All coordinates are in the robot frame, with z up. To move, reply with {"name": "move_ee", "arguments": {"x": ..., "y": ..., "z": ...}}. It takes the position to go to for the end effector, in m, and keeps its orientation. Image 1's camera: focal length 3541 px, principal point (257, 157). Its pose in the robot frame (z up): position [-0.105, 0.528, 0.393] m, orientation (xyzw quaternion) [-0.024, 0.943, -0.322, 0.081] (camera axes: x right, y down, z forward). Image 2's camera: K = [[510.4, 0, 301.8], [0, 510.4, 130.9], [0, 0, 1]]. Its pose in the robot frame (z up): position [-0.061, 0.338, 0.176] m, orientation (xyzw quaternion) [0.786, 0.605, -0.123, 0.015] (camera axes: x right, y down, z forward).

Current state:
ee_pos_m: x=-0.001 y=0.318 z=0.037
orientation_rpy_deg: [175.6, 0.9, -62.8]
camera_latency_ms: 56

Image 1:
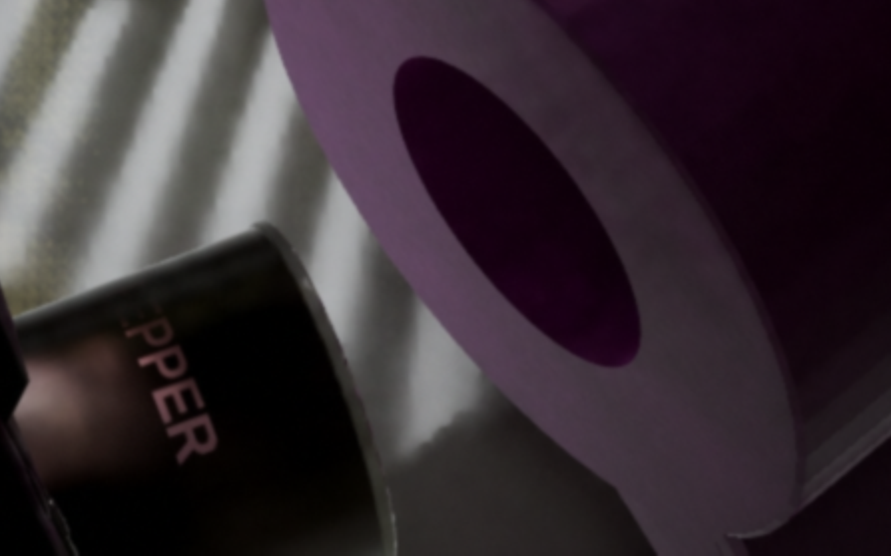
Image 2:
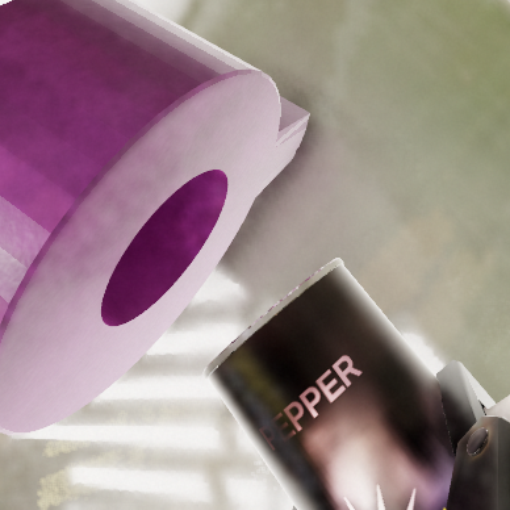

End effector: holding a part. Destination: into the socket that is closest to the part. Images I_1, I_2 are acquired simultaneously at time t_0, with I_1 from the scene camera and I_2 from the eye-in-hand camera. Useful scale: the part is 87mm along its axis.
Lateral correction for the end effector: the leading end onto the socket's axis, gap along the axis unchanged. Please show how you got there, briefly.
Now at x=-0.001 y=0.318 z=0.037
Move by x=-0.002 y=0.002 z=0.011
x: -0.001 - 0.002 = -0.003
y: 0.318 + 0.002 = 0.320
z: 0.037 + 0.011 = 0.048
Answer: {"name": "move_ee", "arguments": {"x": -0.003, "y": 0.320, "z": 0.048}}
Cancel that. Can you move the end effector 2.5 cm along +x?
{"name": "move_ee", "arguments": {"x": 0.024, "y": 0.318, "z": 0.037}}
